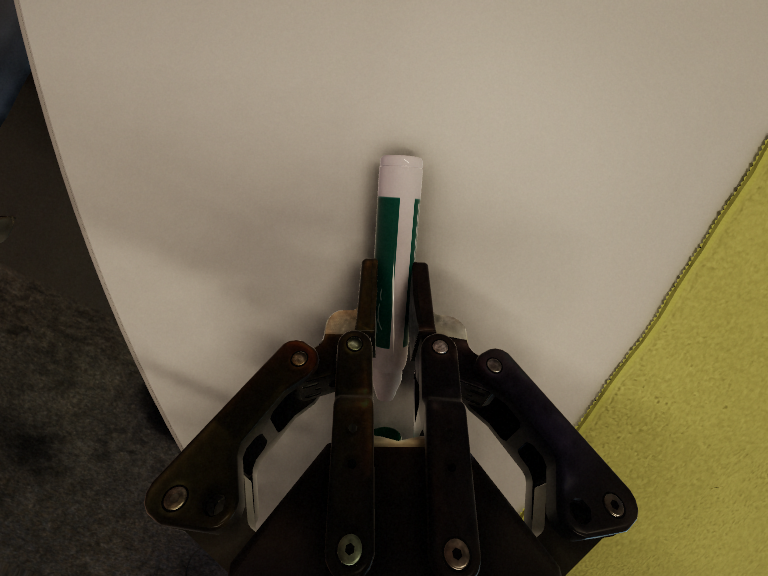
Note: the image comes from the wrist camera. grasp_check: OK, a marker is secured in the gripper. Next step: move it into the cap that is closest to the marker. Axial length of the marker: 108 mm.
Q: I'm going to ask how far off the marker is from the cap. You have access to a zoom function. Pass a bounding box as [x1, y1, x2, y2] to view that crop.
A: [290, 290, 480, 480]
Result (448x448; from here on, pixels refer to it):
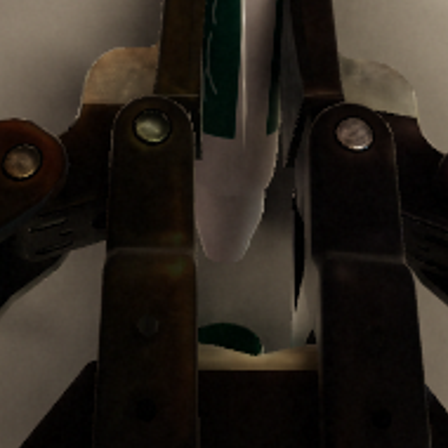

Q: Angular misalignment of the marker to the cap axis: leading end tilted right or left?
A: Left

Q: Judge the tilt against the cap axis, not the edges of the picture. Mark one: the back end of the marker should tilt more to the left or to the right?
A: left

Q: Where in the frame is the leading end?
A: (224, 252)

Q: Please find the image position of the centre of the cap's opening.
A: (223, 345)

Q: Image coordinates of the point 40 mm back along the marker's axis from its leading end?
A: (237, 64)

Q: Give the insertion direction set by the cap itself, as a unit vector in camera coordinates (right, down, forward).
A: [0.00, 0.97, 0.22]

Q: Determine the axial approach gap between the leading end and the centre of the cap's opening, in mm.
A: 20.2 mm

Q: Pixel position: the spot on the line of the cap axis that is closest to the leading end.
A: (223, 256)

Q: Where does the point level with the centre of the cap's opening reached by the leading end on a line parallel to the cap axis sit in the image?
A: (223, 340)
